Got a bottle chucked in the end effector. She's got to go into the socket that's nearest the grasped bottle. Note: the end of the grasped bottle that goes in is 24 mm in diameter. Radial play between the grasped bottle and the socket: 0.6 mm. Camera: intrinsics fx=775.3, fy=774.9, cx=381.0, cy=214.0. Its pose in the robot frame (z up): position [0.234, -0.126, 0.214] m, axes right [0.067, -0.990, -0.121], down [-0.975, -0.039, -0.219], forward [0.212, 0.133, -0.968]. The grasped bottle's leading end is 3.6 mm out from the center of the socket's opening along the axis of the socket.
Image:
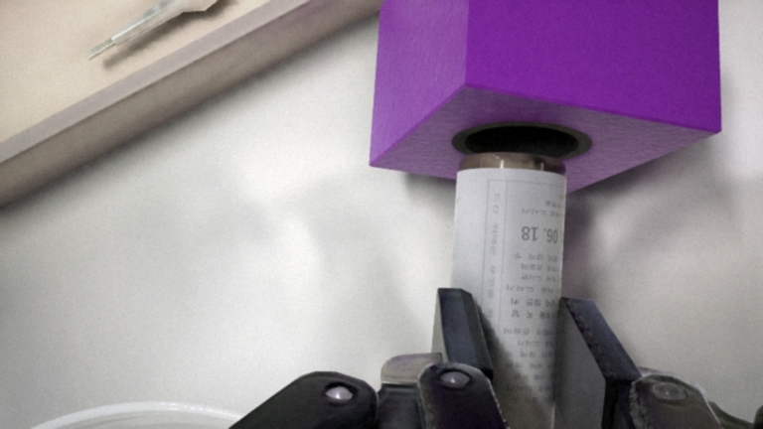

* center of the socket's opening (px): x=520, y=144
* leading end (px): x=512, y=159
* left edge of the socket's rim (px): x=464, y=143
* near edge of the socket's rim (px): x=521, y=125
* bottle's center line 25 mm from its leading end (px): x=506, y=271
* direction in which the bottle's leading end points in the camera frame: [0.07, -0.99, 0.08]
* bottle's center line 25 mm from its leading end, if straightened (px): x=508, y=270
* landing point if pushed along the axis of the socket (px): x=512, y=144
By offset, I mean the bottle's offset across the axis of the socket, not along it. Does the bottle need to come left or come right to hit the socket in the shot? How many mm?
Right, 1.8 mm
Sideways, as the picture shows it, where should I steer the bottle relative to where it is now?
Further right
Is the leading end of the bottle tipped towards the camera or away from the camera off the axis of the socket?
towards
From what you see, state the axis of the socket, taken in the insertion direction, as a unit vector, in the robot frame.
[1.00, 0.00, 0.00]
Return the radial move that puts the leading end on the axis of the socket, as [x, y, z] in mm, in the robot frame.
[0.0, -1.8, 0.0]
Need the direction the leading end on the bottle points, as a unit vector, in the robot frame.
[0.99, -0.02, 0.13]
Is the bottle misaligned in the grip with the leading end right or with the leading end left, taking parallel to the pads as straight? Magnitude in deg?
0.6° right
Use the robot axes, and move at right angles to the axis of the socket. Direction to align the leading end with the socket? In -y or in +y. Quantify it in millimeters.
1.8 mm -y
